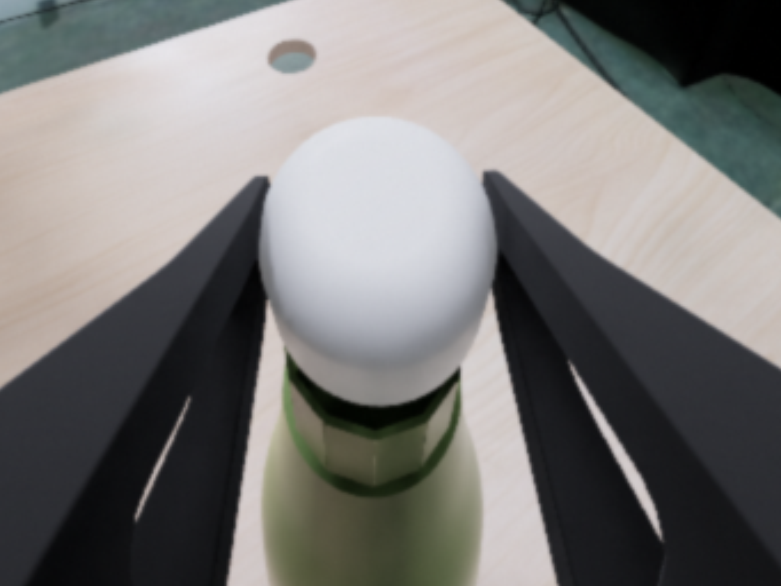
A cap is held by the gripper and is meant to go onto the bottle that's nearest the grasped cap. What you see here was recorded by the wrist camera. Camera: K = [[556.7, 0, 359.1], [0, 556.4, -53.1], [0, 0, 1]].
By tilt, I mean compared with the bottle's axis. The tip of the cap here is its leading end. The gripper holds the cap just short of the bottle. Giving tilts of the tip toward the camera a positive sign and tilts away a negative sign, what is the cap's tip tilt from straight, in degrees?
-6°

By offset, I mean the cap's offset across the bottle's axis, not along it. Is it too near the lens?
No

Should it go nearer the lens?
Yes
